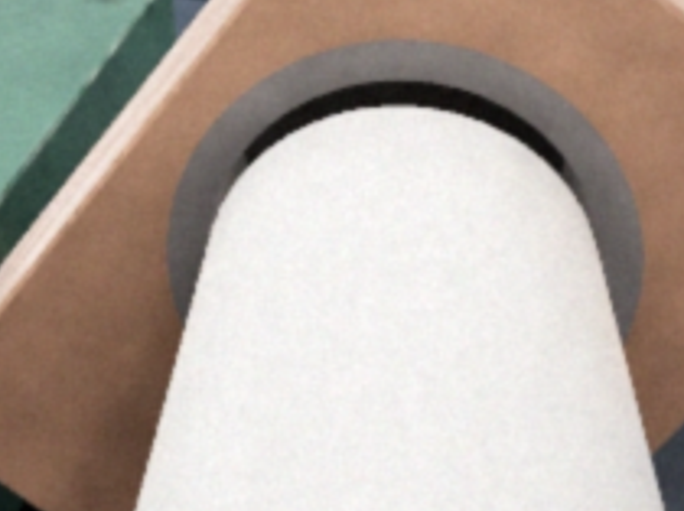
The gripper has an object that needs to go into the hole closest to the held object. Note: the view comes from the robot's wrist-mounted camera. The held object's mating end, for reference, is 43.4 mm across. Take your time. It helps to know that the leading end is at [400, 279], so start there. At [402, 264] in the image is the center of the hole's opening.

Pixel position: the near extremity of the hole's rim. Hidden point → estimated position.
[404, 80]
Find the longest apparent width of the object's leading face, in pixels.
392 px
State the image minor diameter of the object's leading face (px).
337 px
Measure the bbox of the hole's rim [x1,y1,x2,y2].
[207, 81, 599, 433]
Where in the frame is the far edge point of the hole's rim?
[400, 434]
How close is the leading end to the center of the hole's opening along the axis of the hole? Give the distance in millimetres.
2.5 mm
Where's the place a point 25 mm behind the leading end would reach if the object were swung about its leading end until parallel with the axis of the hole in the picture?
[399, 422]
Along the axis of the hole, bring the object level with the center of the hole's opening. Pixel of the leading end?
[400, 268]
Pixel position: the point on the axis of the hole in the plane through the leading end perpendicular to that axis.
[402, 275]
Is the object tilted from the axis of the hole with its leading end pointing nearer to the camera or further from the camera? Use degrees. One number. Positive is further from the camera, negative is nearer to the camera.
-3
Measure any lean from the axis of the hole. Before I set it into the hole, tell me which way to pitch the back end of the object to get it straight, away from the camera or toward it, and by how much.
Toward the camera by 3°
